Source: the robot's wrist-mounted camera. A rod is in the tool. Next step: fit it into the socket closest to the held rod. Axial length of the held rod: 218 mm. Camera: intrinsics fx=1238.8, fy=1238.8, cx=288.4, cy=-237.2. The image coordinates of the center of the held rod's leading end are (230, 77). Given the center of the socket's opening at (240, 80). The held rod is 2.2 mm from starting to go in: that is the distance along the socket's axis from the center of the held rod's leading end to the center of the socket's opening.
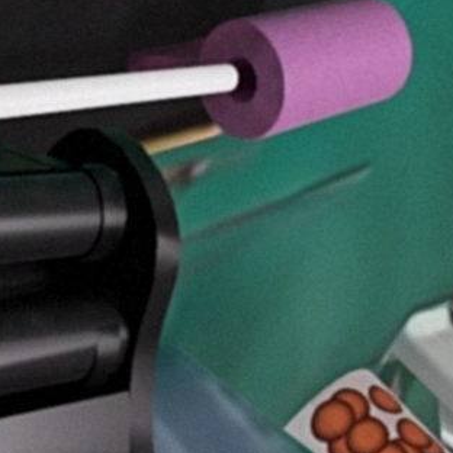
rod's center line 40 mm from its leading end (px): (65, 94)
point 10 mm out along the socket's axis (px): (203, 89)
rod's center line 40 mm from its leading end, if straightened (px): (64, 118)
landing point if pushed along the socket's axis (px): (237, 75)

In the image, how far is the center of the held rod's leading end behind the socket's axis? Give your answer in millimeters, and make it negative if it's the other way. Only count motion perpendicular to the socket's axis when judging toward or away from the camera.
0
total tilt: 5 deg
